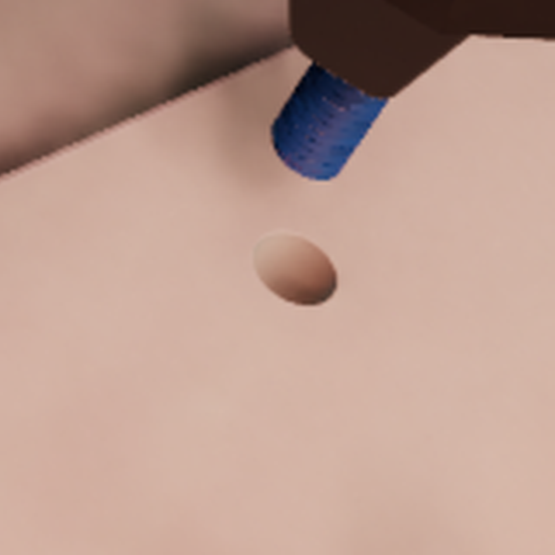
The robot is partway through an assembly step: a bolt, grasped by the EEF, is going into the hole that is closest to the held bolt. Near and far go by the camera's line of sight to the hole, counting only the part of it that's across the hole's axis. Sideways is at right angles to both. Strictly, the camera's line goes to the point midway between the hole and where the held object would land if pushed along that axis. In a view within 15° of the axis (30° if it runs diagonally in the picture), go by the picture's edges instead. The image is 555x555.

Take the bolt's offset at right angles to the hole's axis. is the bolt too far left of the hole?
yes

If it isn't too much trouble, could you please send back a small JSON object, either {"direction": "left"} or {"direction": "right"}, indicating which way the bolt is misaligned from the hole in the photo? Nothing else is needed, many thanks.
{"direction": "left"}

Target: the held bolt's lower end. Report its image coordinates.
[306, 147]

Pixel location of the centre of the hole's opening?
[295, 268]

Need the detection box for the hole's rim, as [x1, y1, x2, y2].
[254, 232, 336, 303]

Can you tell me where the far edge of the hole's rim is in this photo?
[312, 241]

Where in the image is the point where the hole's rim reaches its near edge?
[279, 295]

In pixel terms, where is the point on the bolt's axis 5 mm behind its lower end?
[327, 115]

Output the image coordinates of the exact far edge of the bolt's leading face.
[322, 123]

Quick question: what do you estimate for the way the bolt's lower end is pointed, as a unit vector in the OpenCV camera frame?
[-0.43, 0.61, 0.67]

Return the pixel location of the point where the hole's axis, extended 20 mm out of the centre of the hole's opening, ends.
[377, 141]

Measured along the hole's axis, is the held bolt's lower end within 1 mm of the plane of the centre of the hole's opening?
No

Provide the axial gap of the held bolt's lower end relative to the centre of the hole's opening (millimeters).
14.6 mm

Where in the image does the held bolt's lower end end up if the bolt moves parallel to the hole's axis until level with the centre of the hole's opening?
[249, 239]

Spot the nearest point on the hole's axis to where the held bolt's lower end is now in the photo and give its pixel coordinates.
[354, 176]
